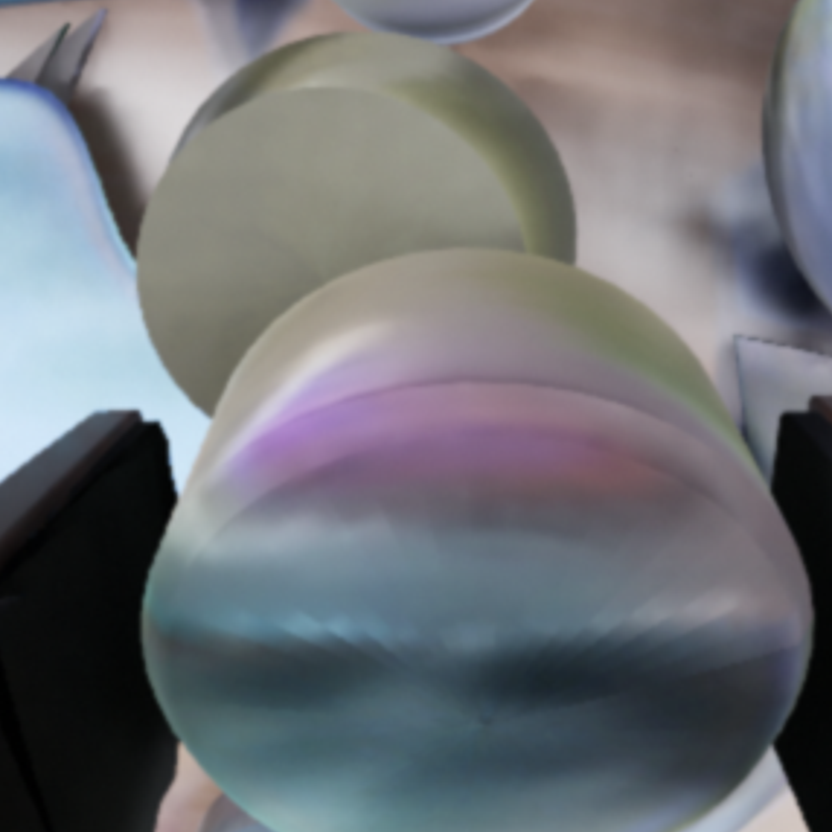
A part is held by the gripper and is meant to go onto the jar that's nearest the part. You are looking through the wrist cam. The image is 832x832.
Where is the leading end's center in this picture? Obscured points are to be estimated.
[473, 520]
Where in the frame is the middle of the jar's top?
[326, 282]
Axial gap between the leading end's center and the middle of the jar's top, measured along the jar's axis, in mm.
Unclear when looking along the axis: about 4 to 15 mm. A look from the side would settle it.
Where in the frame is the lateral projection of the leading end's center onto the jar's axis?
[301, 311]
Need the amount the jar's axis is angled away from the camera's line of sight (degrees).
13.2 degrees
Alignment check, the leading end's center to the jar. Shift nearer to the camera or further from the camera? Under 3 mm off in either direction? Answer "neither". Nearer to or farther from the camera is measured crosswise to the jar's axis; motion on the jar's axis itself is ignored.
Nearer
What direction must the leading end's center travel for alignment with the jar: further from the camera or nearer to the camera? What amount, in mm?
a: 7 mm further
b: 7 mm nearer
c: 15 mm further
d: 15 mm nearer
d
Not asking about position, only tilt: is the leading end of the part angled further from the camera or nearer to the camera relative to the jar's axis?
Nearer
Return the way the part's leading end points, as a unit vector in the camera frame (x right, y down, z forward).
[0.03, -0.53, 0.85]
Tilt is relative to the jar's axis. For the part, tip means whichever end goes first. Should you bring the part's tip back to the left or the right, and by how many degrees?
The right, 2.5°
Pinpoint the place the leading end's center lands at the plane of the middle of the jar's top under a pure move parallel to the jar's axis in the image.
[471, 461]
